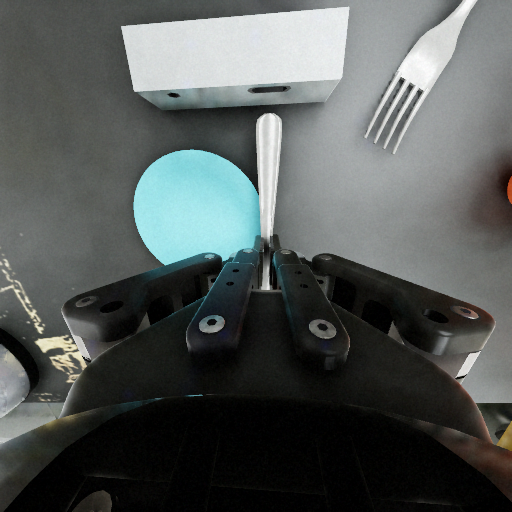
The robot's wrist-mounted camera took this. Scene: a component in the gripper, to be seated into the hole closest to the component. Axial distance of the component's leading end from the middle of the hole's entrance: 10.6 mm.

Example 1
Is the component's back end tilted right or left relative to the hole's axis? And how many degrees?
1° left
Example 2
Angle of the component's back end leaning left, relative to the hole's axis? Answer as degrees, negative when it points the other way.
+1
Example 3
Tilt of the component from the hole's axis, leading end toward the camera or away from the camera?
Away
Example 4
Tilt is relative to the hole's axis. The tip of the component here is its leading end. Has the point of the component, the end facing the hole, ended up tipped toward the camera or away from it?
Away from it
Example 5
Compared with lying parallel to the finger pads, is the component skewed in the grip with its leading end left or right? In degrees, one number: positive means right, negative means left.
0
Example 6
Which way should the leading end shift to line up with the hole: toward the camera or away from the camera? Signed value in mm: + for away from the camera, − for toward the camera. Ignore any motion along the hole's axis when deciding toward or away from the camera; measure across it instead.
-3
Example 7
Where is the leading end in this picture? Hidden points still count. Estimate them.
(269, 113)
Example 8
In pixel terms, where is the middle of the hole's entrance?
(269, 89)
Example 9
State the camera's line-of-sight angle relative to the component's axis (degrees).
69
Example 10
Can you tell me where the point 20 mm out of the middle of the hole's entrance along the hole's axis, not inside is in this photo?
(269, 130)
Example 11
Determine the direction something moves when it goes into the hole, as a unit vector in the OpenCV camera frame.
[-0.02, -0.94, -0.35]
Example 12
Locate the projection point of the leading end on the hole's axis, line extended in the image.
(269, 112)
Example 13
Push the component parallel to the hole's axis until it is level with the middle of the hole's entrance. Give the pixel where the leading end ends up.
(269, 92)
